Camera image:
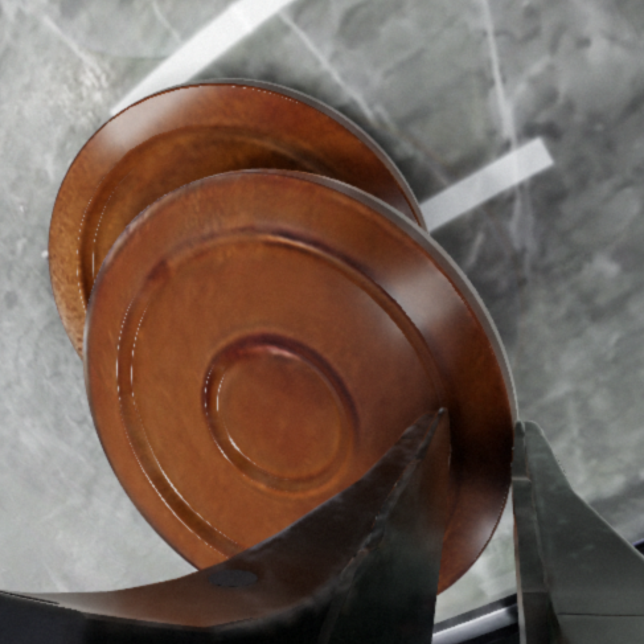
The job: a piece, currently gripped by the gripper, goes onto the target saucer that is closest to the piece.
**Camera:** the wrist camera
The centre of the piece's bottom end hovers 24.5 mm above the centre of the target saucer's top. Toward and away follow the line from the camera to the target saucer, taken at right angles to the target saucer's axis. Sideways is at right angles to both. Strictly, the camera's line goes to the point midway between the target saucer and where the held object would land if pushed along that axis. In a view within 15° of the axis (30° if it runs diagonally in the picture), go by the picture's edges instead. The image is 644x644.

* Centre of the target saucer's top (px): (225, 297)
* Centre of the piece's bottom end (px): (287, 407)
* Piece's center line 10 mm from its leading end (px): (268, 424)
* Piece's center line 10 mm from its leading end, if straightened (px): (278, 432)
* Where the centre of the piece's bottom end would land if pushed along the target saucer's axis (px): (307, 354)
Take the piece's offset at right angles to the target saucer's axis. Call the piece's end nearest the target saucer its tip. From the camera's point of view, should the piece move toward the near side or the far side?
Toward the near side.
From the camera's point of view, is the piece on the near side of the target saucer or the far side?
The far side.
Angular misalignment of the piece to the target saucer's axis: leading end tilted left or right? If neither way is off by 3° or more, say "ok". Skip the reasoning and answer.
Right
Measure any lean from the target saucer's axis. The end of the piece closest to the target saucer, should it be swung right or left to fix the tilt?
It should be swung left.
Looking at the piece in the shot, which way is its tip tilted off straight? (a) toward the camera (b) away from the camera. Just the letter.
b
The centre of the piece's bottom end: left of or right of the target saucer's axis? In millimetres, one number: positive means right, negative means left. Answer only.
26.8
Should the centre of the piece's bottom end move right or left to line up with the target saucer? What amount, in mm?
Left, 26.8 mm
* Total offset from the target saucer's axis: 27.0 mm
